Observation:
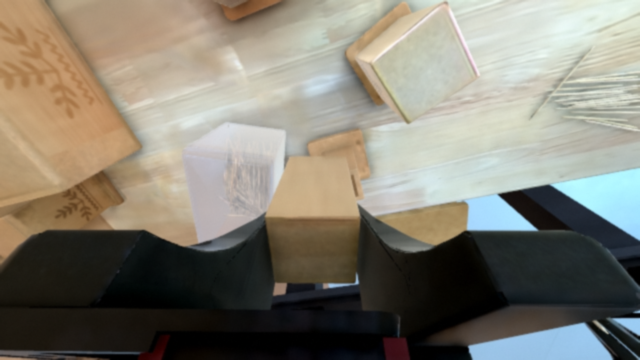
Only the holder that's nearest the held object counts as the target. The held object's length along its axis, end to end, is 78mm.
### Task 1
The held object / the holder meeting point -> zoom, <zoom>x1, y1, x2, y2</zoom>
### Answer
<zoom>230, 110, 470, 350</zoom>
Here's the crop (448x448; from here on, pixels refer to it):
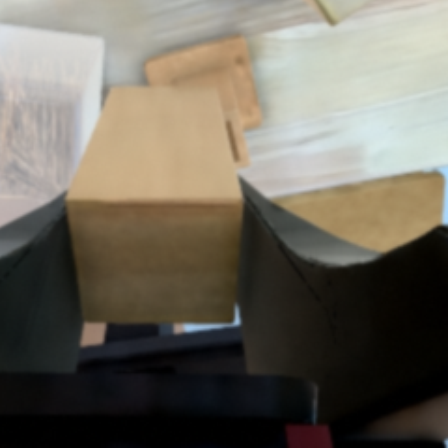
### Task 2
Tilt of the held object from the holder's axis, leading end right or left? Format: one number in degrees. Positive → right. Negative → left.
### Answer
-1
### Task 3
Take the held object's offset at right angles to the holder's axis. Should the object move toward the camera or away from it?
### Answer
away
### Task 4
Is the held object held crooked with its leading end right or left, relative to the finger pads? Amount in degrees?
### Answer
0°
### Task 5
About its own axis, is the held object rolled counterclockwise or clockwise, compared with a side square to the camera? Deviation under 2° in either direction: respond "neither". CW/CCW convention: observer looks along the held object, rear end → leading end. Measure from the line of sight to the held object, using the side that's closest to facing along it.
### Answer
Counterclockwise
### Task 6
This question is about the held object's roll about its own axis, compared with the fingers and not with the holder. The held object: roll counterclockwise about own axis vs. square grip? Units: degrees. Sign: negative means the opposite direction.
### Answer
1
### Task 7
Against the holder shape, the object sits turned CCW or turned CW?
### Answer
CW
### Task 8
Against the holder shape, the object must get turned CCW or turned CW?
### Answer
CCW
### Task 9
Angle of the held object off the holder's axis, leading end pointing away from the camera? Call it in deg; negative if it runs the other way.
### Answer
5
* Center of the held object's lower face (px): [164, 134]
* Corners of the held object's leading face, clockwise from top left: [110, 86], [216, 85], [213, 177], [117, 177]
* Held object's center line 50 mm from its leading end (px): [160, 203]
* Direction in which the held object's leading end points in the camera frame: [0.02, -0.43, 0.90]
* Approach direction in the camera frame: [0.03, -0.51, 0.86]
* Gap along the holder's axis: 8 mm
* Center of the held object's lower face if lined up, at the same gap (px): [211, 156]
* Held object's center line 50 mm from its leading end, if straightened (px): [159, 214]
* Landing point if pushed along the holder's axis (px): [165, 124]
